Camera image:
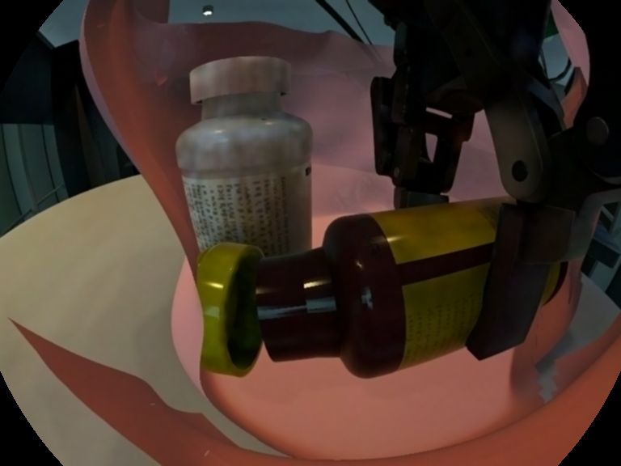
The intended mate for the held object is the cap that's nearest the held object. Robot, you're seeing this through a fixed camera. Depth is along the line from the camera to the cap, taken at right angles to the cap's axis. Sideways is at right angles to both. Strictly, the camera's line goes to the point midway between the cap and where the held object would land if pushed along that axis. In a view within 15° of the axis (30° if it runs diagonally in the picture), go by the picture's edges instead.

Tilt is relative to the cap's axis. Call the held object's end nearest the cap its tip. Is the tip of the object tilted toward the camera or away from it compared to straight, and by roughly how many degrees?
Toward the camera, 3.1°
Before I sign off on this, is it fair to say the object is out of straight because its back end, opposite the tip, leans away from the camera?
Yes
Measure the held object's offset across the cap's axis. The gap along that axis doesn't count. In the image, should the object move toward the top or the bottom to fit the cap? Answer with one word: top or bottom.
bottom
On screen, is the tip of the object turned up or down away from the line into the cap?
down
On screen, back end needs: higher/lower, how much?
Lower, 12.7°
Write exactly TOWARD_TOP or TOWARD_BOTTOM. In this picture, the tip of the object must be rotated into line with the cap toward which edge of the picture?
TOWARD_TOP
